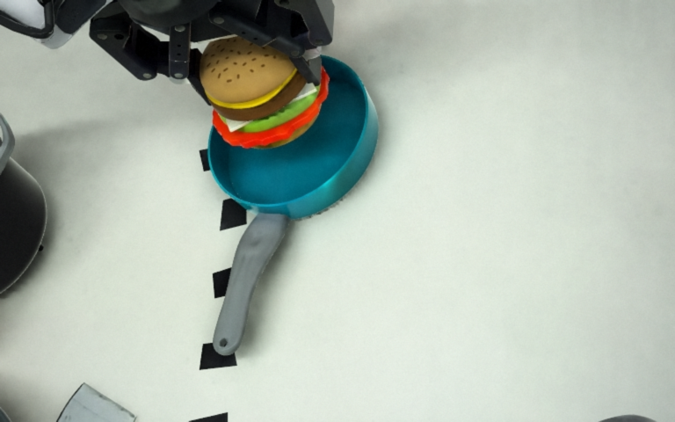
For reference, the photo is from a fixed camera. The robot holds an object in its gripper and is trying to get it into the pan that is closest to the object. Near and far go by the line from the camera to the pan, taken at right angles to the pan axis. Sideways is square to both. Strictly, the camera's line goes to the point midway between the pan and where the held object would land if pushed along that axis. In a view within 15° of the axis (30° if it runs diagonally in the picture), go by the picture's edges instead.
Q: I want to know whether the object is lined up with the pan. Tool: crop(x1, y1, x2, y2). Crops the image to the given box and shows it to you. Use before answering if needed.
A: crop(160, 20, 430, 290)
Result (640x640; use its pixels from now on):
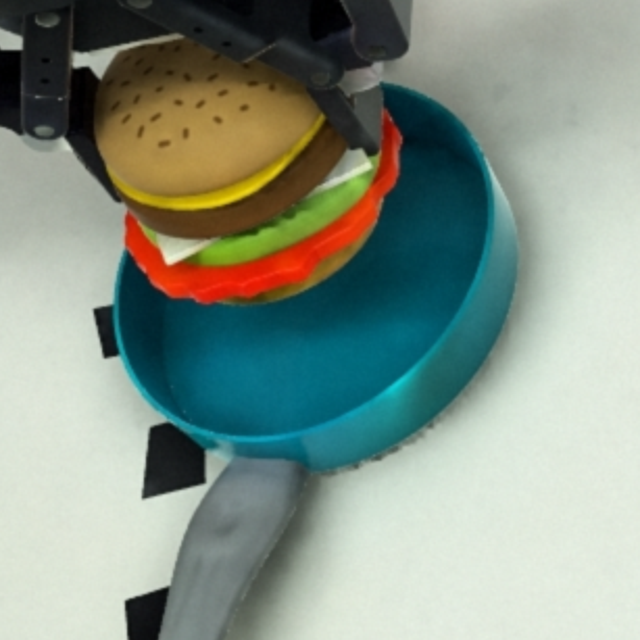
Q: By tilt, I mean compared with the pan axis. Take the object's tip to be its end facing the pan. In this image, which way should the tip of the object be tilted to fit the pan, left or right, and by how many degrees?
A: Right, 8 degrees
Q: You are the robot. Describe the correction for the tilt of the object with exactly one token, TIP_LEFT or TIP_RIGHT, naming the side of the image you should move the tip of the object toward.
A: TIP_RIGHT
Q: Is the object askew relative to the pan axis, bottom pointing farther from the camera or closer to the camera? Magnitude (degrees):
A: closer, 8°
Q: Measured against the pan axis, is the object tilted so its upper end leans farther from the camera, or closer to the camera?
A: farther
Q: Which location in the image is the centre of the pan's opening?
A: [300, 256]
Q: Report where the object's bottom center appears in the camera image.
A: [280, 226]
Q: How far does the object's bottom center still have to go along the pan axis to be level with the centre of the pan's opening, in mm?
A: 14.5 mm
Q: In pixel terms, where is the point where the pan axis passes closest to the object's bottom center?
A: [277, 229]
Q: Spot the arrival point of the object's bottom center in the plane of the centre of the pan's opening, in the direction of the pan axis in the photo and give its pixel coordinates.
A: [303, 253]
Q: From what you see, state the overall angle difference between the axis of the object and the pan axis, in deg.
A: 11°
